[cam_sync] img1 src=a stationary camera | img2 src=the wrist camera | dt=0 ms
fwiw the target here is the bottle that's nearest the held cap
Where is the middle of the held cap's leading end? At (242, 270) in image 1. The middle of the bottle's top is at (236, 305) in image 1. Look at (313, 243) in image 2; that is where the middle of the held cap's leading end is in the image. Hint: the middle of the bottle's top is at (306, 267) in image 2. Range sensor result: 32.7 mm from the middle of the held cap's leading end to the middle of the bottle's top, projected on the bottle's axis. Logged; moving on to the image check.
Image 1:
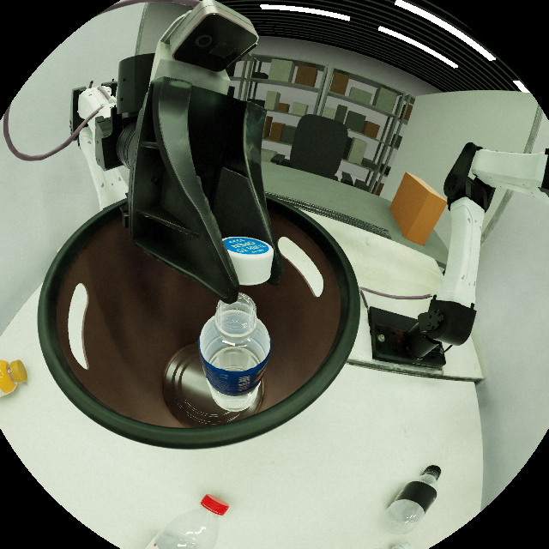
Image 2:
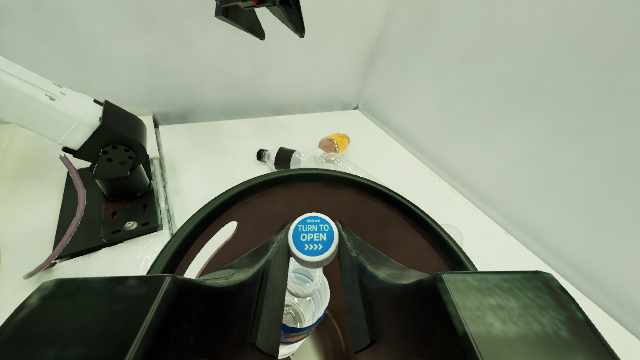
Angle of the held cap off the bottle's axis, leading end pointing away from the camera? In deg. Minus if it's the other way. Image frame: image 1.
-17

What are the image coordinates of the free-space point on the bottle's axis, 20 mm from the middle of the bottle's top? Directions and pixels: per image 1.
(238, 285)

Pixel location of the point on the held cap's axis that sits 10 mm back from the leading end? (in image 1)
(244, 253)

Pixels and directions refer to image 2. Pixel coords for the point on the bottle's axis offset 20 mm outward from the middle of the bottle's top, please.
(311, 254)

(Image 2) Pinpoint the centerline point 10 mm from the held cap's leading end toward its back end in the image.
(313, 237)

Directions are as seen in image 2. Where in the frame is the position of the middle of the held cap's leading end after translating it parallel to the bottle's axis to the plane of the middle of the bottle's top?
(305, 265)

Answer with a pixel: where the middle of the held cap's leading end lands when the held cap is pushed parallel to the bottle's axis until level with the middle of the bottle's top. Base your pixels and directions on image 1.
(238, 306)

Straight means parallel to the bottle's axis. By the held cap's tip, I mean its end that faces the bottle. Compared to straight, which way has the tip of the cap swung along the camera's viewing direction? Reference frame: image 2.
Away from the camera

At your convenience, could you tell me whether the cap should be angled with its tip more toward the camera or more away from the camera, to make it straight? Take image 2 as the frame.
Toward

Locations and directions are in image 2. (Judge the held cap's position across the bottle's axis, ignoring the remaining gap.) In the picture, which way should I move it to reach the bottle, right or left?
right

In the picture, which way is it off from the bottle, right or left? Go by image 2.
left
